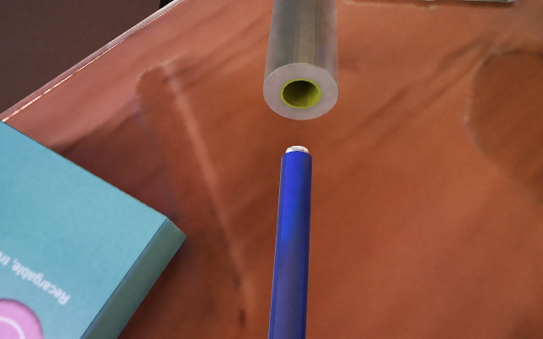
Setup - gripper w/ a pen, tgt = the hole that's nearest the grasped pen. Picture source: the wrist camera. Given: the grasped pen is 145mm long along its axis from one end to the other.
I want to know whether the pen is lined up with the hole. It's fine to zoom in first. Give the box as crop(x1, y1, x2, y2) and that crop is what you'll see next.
crop(190, 10, 460, 280)
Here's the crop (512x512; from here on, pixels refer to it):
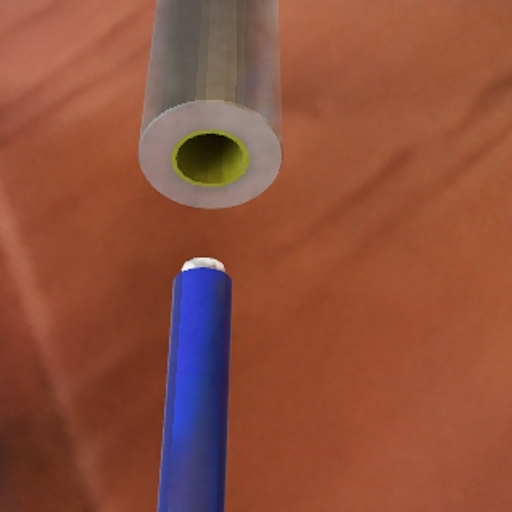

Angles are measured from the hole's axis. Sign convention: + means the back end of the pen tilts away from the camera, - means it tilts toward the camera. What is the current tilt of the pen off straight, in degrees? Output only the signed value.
+9.8

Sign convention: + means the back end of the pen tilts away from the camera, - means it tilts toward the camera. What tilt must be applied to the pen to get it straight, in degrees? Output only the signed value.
-9.8

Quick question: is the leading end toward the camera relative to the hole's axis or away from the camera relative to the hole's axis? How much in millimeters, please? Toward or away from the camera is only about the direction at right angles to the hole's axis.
toward, 7.7 mm

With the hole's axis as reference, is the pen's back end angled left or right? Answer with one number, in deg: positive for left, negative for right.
0.7

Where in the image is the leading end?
[203, 267]

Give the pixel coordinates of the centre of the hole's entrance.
[209, 159]

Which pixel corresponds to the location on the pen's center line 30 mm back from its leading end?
[192, 449]

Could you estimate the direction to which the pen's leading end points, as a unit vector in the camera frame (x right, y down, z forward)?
[0.08, -0.89, 0.45]

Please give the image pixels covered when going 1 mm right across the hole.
5.2

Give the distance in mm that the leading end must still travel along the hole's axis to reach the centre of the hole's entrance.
33.2 mm
